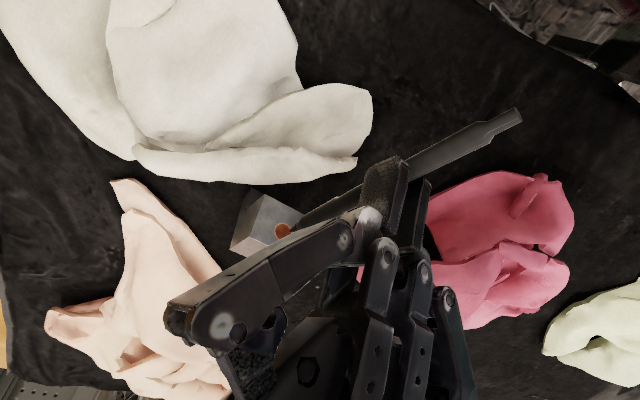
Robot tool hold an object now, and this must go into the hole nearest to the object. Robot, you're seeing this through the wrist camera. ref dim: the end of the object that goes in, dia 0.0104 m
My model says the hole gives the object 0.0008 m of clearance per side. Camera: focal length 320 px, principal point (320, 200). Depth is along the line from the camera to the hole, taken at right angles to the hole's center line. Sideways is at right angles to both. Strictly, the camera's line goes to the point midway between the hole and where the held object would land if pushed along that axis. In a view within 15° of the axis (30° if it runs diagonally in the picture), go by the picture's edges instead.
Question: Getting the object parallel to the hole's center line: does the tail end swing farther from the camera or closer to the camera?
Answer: Closer

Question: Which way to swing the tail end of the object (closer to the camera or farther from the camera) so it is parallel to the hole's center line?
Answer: Closer

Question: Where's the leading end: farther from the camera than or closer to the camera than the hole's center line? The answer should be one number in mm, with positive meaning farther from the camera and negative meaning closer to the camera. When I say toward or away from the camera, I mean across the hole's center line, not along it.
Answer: 0

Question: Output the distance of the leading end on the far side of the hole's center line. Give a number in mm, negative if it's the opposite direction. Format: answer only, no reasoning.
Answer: 0
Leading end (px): (290, 231)
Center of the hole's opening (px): (283, 232)
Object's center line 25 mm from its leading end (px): (313, 219)
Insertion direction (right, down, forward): [-0.54, 0.34, 0.77]
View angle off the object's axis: 40°
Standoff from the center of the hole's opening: 8 mm
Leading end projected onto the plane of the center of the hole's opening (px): (284, 234)
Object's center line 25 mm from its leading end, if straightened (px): (310, 220)
